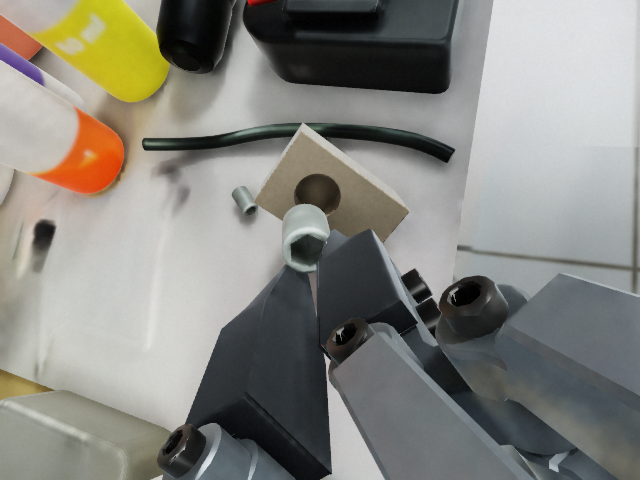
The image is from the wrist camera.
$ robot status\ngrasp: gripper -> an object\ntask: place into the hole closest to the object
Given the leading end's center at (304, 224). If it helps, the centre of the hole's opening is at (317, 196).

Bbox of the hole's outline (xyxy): [293, 173, 340, 218]
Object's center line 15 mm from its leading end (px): (307, 247)
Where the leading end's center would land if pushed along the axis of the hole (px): (305, 201)
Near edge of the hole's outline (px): (317, 173)

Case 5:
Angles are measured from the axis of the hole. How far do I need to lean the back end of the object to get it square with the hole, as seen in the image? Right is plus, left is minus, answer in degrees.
-4°

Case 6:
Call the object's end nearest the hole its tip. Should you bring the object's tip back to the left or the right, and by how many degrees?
The right, 4°
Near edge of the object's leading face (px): (304, 202)
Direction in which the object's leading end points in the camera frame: [-0.08, -0.46, 0.88]
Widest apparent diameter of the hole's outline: 47 px
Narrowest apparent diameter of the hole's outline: 45 px
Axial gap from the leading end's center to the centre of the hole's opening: 23 mm
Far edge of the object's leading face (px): (305, 244)

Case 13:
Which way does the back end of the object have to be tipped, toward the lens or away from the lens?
Toward the lens

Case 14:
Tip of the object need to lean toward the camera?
No

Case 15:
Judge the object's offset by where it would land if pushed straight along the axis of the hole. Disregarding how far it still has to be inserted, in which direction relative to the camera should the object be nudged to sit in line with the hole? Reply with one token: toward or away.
toward
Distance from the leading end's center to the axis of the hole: 5 mm
